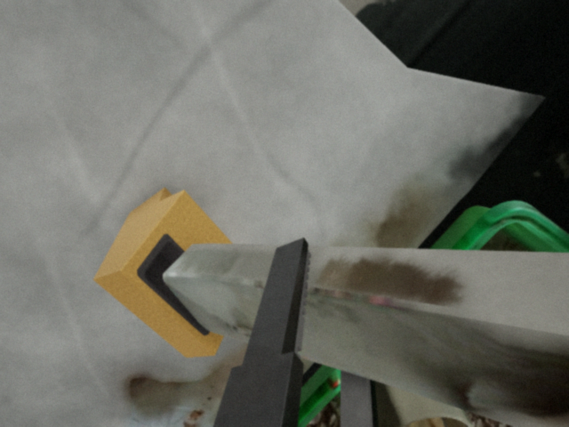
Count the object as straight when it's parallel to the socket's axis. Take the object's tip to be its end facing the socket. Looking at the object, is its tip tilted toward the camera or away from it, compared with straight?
away

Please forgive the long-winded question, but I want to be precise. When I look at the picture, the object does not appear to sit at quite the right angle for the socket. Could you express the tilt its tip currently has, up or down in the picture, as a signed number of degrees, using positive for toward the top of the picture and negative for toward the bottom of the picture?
+12°

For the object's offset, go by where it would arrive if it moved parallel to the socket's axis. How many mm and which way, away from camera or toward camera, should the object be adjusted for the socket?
2.6 mm away from the camera.

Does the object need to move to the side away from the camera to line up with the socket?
Yes

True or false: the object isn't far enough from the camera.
True

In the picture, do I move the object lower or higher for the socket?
Move it higher in the picture.

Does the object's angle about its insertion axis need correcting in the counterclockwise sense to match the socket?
Yes.
